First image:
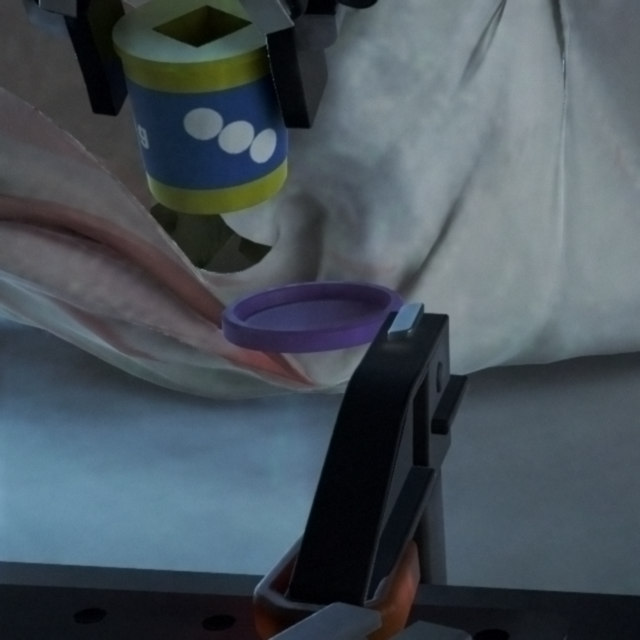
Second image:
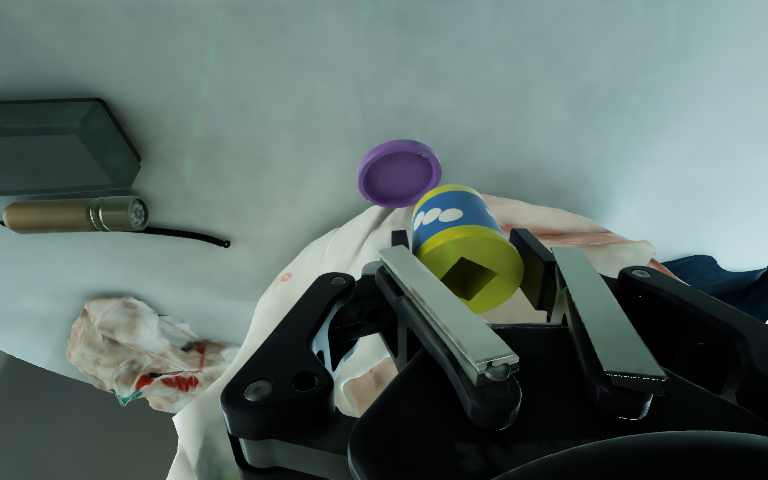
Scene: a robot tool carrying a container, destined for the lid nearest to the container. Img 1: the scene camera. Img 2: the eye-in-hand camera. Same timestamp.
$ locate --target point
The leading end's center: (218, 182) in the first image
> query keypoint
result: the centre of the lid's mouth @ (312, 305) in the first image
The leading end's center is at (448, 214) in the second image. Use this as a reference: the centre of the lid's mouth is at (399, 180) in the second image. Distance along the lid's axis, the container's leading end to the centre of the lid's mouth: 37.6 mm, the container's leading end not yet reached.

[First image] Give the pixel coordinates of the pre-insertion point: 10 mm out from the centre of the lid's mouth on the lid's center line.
(309, 271)
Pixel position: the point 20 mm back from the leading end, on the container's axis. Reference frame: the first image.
(211, 118)
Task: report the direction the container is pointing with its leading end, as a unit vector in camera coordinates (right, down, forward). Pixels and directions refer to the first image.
[0.08, 0.85, 0.52]
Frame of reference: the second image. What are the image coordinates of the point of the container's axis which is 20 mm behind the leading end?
(454, 238)
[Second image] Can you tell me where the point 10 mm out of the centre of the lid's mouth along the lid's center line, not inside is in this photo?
(401, 192)
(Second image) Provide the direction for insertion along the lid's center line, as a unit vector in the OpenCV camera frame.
[-0.08, -0.79, 0.61]
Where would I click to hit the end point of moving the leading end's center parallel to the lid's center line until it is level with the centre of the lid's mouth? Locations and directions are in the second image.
(436, 166)
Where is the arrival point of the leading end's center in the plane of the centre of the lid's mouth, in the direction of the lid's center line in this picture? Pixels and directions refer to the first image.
(230, 313)
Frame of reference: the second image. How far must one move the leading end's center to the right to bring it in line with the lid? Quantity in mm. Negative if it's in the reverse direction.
-22.8
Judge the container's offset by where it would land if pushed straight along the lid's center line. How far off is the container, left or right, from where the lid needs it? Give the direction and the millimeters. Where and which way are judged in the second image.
22.8 mm right
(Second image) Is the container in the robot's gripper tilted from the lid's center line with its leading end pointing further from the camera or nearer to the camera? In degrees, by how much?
15° further
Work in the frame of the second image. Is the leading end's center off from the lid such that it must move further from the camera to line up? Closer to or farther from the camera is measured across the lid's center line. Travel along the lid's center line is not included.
Yes
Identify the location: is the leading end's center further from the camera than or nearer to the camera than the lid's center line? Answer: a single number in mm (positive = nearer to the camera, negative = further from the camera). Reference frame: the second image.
4.0
